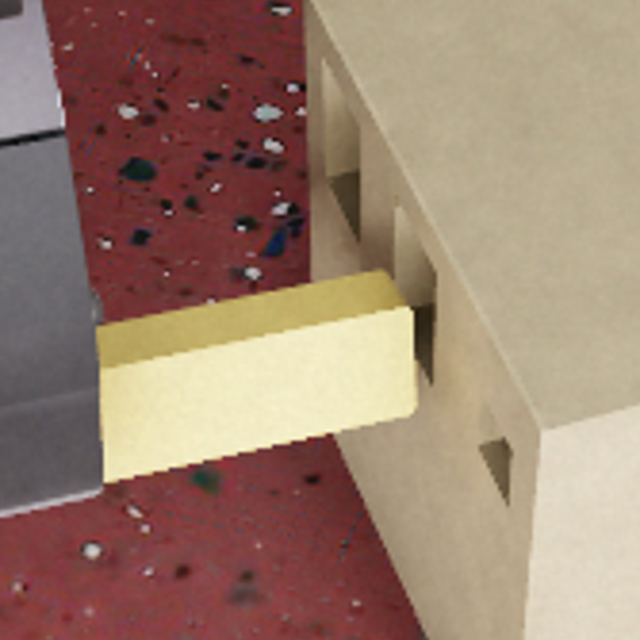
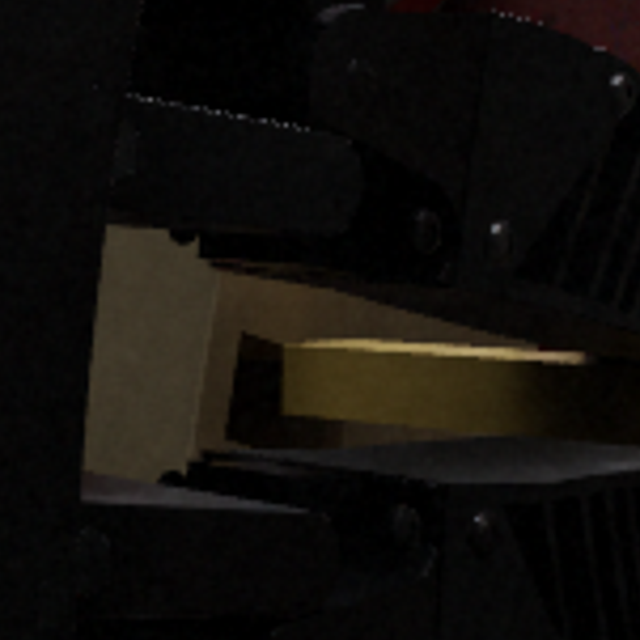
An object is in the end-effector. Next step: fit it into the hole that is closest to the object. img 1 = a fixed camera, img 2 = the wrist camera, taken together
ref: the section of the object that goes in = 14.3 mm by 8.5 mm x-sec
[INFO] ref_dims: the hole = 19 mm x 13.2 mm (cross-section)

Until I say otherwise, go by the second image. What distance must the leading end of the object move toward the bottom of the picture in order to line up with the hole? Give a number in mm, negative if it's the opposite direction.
3.3

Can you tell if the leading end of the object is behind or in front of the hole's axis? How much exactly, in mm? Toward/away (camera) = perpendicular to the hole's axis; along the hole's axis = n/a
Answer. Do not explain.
3.6 mm behind

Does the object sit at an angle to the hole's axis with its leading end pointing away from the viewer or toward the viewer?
Away

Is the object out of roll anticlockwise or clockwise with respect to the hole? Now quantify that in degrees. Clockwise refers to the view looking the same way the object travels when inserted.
14° anticlockwise

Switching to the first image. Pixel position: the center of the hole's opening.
(414, 293)

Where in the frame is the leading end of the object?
(401, 341)

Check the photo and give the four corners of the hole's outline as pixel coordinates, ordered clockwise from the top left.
(394, 193), (436, 273), (433, 390), (393, 311)

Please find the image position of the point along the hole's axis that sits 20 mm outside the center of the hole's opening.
(244, 336)

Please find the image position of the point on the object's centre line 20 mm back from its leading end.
(229, 377)

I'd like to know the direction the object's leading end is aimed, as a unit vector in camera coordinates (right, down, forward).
[0.93, -0.22, 0.30]

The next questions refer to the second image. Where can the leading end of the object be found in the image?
(317, 375)

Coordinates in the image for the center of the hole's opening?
(281, 399)

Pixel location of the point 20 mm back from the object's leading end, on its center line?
(434, 384)

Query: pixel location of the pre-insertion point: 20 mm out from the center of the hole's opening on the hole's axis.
(401, 407)

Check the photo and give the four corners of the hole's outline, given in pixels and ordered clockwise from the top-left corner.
(241, 331), (335, 362), (321, 464), (224, 440)

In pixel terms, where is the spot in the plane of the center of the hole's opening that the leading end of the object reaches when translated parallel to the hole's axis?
(301, 374)

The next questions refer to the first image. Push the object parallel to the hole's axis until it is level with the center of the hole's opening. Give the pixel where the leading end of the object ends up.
(425, 335)
